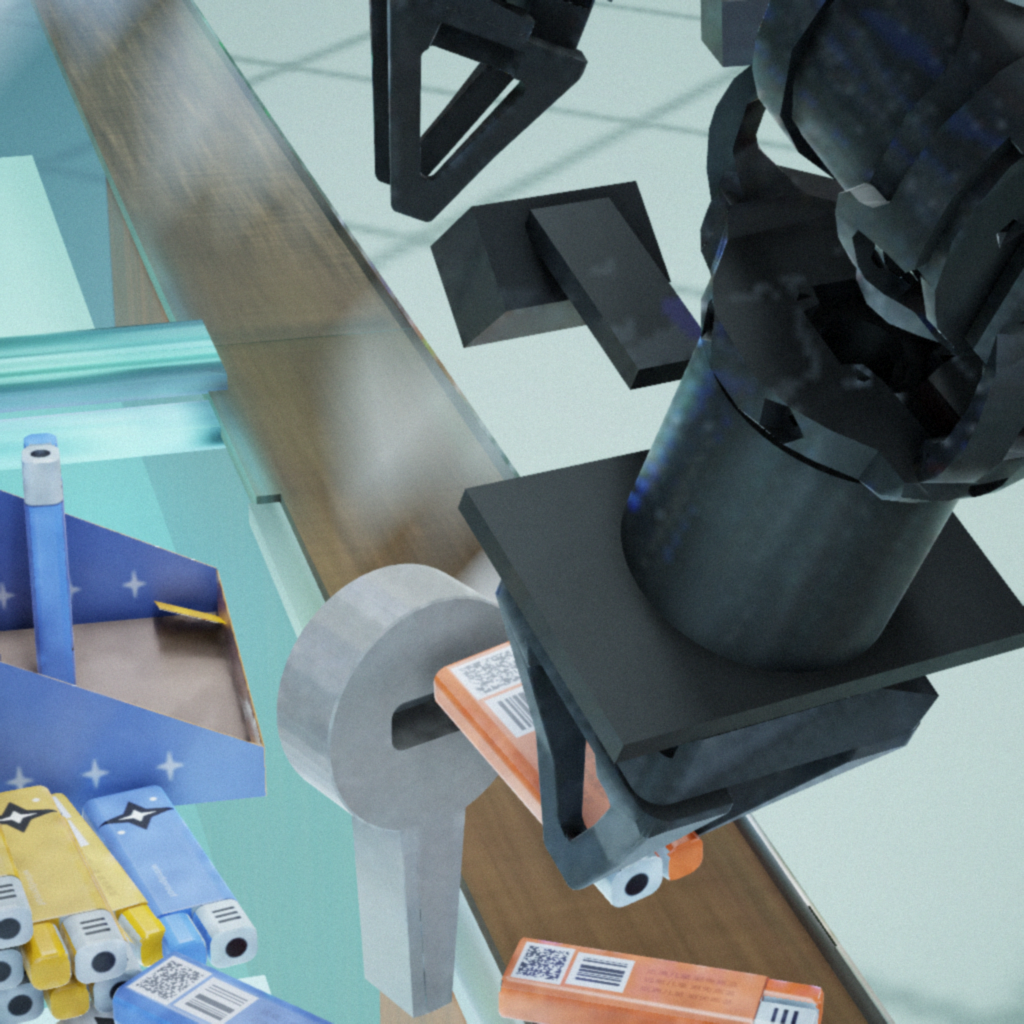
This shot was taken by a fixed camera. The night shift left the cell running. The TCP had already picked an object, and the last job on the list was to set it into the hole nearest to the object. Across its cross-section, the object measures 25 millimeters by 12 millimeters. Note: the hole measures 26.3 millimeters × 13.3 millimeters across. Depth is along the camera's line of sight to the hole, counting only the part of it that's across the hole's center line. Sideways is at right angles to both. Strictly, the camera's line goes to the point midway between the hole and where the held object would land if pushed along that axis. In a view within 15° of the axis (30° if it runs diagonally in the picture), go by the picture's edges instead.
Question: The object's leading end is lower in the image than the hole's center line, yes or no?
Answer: No
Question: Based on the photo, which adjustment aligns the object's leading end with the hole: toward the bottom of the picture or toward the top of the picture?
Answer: Down
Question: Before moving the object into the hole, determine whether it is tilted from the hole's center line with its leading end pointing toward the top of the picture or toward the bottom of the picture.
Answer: Up
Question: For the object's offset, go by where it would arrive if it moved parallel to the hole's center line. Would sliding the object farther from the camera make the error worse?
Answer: No
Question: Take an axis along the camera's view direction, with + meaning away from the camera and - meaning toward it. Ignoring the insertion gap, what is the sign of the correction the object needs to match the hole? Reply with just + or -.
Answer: +
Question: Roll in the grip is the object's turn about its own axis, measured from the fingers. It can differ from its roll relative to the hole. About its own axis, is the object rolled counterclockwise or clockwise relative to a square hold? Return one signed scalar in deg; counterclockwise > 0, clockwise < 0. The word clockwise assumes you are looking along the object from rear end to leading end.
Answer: 10
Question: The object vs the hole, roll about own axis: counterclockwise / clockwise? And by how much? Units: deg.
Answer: 9° counterclockwise
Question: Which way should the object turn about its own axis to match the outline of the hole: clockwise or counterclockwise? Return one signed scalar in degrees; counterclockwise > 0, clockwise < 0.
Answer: -9
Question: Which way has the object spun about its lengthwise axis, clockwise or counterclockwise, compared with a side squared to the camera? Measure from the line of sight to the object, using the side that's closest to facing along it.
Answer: Clockwise
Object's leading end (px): (477, 671)
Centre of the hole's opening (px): (434, 715)
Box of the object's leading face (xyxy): [432, 639, 522, 702]
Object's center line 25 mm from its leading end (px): (529, 728)
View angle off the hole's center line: 45°
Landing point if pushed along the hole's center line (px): (444, 650)
